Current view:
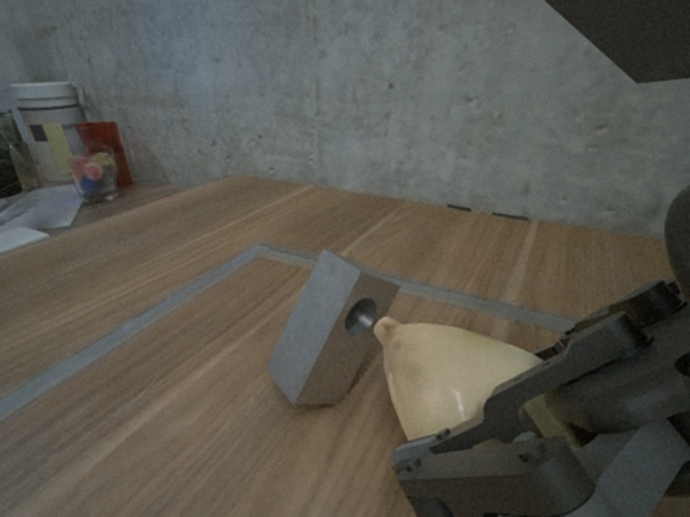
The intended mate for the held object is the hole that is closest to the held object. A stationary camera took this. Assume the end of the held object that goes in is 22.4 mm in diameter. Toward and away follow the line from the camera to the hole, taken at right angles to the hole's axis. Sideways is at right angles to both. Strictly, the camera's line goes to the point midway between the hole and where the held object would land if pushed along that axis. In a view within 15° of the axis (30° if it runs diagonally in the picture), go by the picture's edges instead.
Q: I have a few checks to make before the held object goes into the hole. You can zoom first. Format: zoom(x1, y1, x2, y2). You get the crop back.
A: zoom(290, 240, 490, 440)
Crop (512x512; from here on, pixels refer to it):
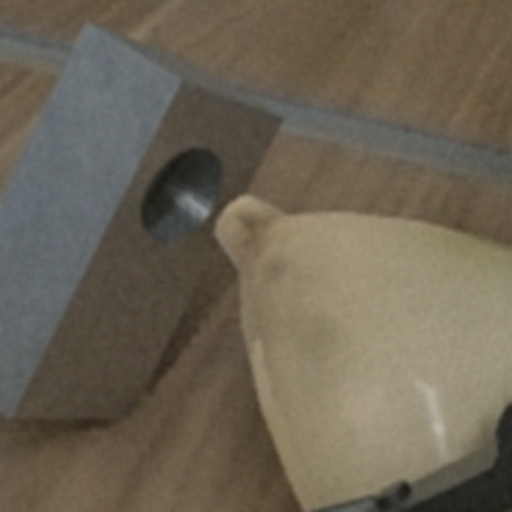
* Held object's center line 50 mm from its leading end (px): (414, 378)
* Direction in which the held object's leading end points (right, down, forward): [-0.59, -0.48, 0.64]
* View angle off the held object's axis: 60°
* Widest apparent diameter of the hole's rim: 106 px
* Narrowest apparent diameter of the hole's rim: 66 px
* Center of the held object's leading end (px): (233, 215)
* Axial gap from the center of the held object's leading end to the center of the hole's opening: 12.2 mm
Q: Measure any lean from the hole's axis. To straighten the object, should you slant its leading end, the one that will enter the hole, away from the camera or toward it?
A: away
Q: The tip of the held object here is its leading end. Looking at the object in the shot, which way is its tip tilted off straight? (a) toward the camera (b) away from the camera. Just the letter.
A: a
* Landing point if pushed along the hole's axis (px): (196, 188)
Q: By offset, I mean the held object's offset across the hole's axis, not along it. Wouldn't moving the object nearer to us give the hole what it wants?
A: Yes
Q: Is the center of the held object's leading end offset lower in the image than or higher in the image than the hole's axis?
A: Higher
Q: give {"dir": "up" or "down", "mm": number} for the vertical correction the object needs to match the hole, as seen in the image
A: {"dir": "down", "mm": 3.0}
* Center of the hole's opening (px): (183, 195)
